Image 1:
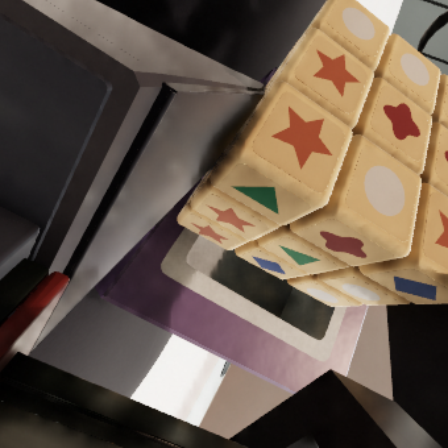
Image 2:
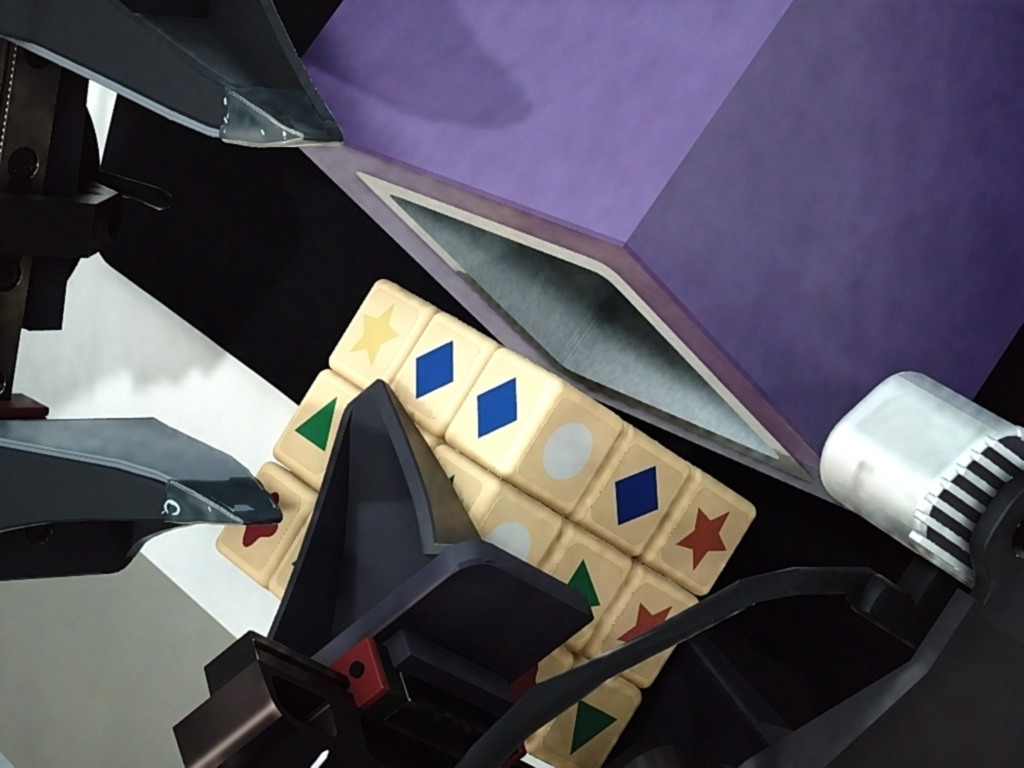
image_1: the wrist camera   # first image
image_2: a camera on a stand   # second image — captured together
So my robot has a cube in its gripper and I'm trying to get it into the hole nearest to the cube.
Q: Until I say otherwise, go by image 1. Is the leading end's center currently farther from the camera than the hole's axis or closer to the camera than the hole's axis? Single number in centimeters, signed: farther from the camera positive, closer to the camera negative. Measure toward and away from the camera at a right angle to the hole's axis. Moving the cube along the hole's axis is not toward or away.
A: -0.48
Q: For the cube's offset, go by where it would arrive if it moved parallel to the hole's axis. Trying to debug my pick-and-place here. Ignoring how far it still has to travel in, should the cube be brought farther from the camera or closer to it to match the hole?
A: Farther
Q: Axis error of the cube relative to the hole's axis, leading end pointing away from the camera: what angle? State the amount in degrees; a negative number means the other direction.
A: 4
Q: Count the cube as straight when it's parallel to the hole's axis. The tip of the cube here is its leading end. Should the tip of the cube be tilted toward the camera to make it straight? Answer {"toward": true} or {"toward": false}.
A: {"toward": true}
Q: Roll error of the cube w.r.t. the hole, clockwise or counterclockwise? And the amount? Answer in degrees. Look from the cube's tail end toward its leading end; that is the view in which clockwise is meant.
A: 2 degrees counterclockwise
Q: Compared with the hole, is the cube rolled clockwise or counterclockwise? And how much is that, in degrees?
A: 2 degrees counterclockwise
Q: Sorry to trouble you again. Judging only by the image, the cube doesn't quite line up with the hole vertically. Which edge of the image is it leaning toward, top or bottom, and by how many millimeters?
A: Top, 12.7 mm
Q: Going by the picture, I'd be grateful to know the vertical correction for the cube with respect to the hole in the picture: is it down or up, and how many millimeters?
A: Down, 12.7 mm
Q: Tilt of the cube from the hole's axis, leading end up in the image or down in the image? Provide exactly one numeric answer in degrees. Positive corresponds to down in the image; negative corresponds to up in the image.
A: 9
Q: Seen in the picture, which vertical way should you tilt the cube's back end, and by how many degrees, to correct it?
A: Down, 9°
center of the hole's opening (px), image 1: (297, 226)
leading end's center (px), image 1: (292, 191)
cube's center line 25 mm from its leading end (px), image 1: (327, 168)
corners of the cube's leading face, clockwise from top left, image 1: (260, 94), (371, 170), (330, 308), (174, 222)
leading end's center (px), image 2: (570, 388)
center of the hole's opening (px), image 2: (583, 326)
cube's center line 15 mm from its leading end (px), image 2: (526, 460)
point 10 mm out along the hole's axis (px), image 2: (550, 372)
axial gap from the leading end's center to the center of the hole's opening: 0.80 cm
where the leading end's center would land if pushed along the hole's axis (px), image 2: (595, 352)
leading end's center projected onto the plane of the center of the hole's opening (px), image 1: (281, 193)
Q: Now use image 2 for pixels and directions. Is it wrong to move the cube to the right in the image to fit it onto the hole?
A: Yes
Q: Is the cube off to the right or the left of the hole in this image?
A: The right
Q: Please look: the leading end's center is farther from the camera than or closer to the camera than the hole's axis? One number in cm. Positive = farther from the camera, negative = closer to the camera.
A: 1.29
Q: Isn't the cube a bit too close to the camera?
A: No
